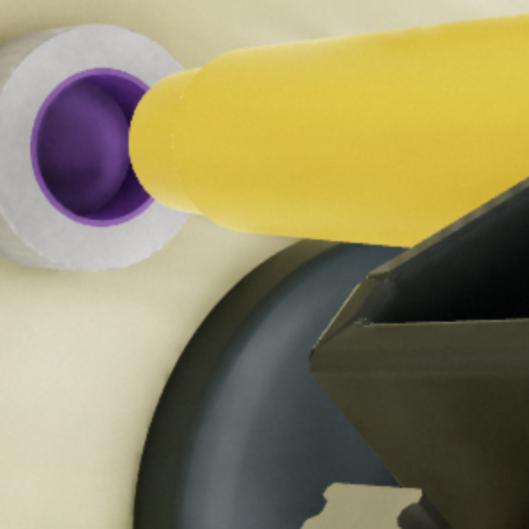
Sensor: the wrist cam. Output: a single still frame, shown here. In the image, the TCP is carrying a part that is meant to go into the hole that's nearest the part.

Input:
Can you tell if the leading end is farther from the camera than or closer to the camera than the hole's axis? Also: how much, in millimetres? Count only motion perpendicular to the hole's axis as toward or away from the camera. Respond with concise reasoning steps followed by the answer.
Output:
Leading end at (189, 141), hole at (104, 147)
Gap along the axis ≈ 23.6 mm
Pushed straight in, it lands at (117, 143)
Its miss has a component of 13.3 px farther from the camera
Scale that way ≈ 4.91 px/mm
Offset = 13.3 / 4.91 = 2.7 mm
Final answer: farther, 2.7 mm
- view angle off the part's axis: 32 degrees
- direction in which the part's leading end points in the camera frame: [-0.71, 0.05, 0.70]
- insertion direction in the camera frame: [-0.72, 0.06, 0.69]
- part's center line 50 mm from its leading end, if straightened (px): (376, 135)
